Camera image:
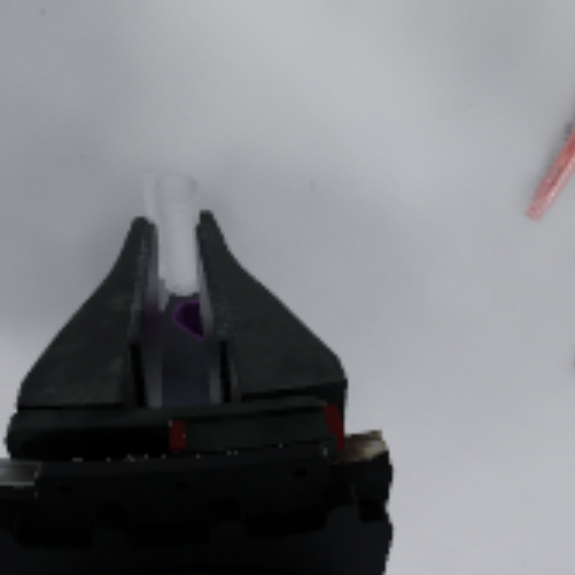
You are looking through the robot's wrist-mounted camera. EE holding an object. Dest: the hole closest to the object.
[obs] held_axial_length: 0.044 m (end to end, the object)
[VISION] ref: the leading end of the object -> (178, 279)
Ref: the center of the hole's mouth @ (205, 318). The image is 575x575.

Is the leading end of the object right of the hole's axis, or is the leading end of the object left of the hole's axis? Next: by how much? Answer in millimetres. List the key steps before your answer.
Leading end at (178, 279), hole at (205, 318)
Gap along the axis ≈ 18.6 mm
Pushed straight in, it lands at (182, 314)
Its miss has a component of 22.8 px left
Scale that way ≈ 3.11 px/mm
Offset = 22.8 / 3.11 = 7.3 mm
So: left, 7.3 mm
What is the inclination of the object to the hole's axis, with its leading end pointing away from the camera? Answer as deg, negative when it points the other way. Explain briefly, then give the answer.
If it were straight, the object would be seen about 39° from end-on
It's seen about 38° from end-on
Its back end leans 39 - 38 = 1° towards the camera, so its leading end points away from the camera
So: 1
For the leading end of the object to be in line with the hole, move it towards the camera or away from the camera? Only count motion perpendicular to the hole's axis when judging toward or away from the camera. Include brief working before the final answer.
Leading end at (178, 279), hole at (205, 318)
Gap along the axis ≈ 18.6 mm
Pushed straight in, it lands at (182, 314)
Its miss has a component of 5.2 px away from the camera
Scale that way ≈ 2.47 px/mm
Offset = 5.2 / 2.47 = 2.1 mm
So: towards
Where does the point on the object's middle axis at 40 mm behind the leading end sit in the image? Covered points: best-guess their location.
(169, 185)
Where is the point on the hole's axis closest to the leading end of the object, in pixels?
(203, 283)
